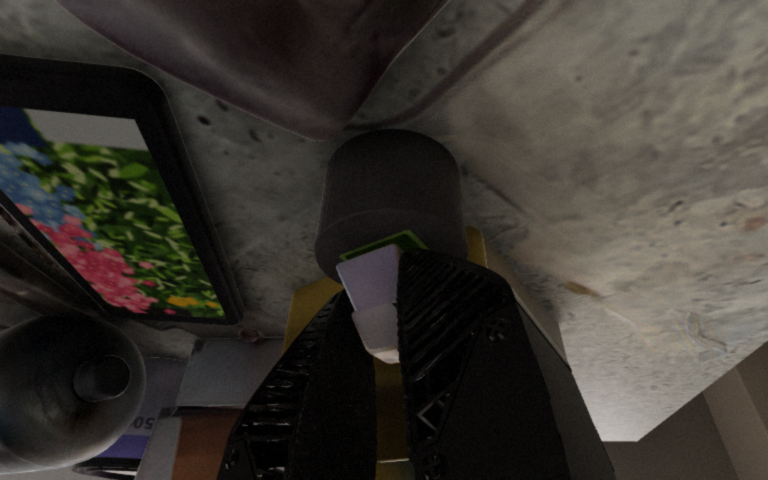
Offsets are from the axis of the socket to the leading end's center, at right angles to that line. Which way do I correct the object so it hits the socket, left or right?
right
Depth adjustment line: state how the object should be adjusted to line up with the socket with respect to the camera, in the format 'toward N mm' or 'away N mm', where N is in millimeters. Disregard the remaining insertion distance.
away 4.1 mm
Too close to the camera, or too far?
Too close.
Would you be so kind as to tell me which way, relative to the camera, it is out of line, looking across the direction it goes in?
Toward the camera
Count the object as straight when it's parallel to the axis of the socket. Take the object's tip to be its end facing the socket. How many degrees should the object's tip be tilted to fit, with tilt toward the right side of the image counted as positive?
6.7°
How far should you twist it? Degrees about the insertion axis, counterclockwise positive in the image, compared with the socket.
+6.5
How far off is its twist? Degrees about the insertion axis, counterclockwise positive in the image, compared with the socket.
-6.5
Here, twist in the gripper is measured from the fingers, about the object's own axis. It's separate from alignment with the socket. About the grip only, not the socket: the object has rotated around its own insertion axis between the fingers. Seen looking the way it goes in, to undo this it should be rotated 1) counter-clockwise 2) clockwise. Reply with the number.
1
